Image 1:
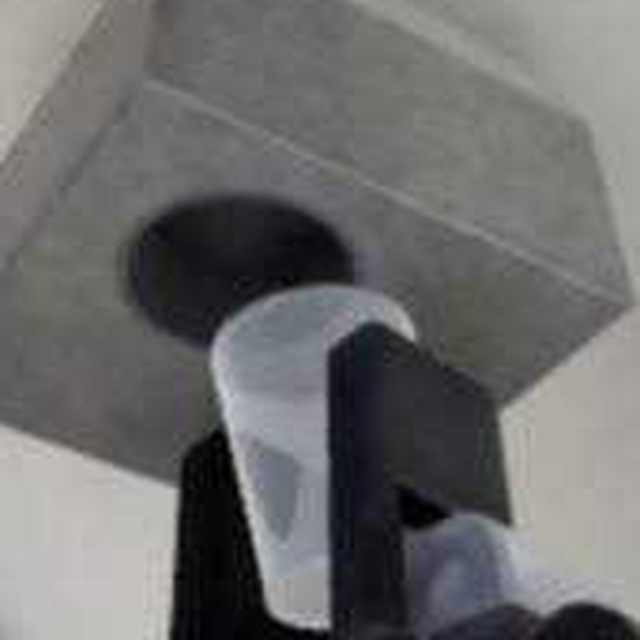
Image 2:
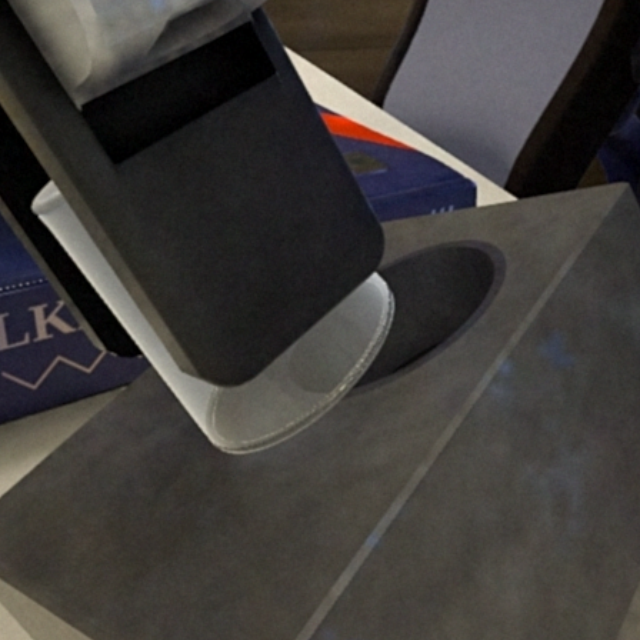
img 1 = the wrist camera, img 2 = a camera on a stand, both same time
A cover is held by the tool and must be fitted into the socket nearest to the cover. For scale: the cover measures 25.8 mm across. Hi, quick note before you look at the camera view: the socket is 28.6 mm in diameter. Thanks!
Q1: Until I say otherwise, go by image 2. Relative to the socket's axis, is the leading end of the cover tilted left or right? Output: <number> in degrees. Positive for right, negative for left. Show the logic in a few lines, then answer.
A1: Leading end at (300, 357)
10 mm back along its center line: (245, 296)
If it were straight, that would be at (255, 287)
The difference has a component of 12.4 px left
At about 9.34 px/mm, that's 12.4 / 9.34 = 1.3 mm
Its tail end leans asin(1.3 / 10) = 7° that way, so its leading end points right
Final answer: 7
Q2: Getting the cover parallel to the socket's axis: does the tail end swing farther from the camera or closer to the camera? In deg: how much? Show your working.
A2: Leading end at (300, 357)
10 mm back along its center line: (245, 296)
If it were straight, that would be at (255, 287)
The difference has a component of 2.1 px closer to the camera
At about 2.75 px/mm, that's 2.1 / 2.75 = 0.8 mm
Its tail end leans asin(0.8 / 10) = 5° that way, so its leading end points farther from the camera
Final answer: 5 degrees farther
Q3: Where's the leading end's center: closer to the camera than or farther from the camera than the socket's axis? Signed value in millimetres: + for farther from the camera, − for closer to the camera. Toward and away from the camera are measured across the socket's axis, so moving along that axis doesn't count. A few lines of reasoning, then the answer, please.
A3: Image 2: leading end at (300, 357), socket at (389, 312)
Image 1: leading end at (312, 345), socket at (240, 278)
Let g be the gap along the axis, d the offset away from image 2's camera, and s the offset to the right in image 2
s ≈ -11.7 mm
In image 2 it looks 0.9 mm out along the axis: 0.92 g + 0.4 d + 0.03 s = 0.9
In image 1 it looks 9.5 mm across the axis (right is positive): -0.88 d - 0.47 s = 9.5
Solving: g = 3.3 mm, d = -4.5 mm
Final answer: -4.5
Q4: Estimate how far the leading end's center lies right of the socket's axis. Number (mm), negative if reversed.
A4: -11.7
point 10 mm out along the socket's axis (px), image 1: (237, 344)
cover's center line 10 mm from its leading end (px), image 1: (323, 416)
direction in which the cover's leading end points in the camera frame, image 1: [-0.09, -0.70, 0.71]
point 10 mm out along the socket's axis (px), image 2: (350, 246)
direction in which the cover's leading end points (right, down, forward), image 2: [0.54, 0.75, 0.38]
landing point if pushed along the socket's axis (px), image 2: (314, 379)
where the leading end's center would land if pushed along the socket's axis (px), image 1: (312, 324)
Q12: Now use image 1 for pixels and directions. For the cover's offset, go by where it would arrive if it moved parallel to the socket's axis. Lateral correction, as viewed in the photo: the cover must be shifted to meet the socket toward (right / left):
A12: Left
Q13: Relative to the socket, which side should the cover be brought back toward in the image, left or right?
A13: Left
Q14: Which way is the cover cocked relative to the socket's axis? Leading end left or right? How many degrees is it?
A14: 7 degrees left
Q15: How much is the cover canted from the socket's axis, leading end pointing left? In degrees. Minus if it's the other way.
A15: 7
